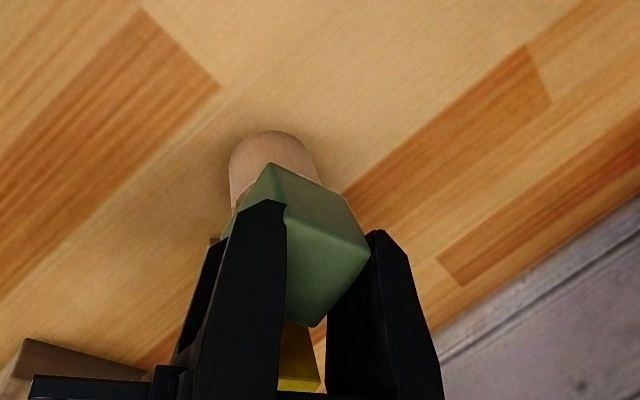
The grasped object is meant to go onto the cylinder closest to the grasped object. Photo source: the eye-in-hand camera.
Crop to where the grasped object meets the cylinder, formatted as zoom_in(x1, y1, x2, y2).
zoom_in(220, 160, 400, 340)
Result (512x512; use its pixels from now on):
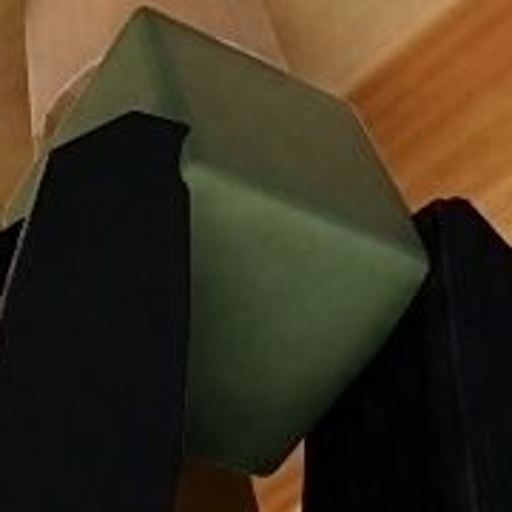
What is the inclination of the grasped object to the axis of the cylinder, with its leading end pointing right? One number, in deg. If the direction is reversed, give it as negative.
-2
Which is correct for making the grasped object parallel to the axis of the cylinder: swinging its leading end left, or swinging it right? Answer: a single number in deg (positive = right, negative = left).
2
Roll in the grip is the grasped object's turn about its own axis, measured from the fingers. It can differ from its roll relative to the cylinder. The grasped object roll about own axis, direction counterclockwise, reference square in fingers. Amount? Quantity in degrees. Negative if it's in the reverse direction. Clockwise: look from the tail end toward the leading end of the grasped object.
-10
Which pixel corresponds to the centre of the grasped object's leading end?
(179, 159)
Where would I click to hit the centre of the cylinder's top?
(174, 155)
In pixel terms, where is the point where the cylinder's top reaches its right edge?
(308, 123)
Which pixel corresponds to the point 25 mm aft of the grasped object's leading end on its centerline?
(227, 322)
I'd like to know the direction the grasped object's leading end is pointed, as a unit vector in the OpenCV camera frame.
[-0.24, -0.53, 0.81]
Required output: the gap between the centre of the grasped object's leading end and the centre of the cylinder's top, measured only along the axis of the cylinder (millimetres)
1 mm
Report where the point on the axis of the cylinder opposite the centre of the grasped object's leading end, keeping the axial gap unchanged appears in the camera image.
(176, 162)
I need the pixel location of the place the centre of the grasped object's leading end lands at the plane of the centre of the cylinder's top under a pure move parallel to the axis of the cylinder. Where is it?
(177, 153)
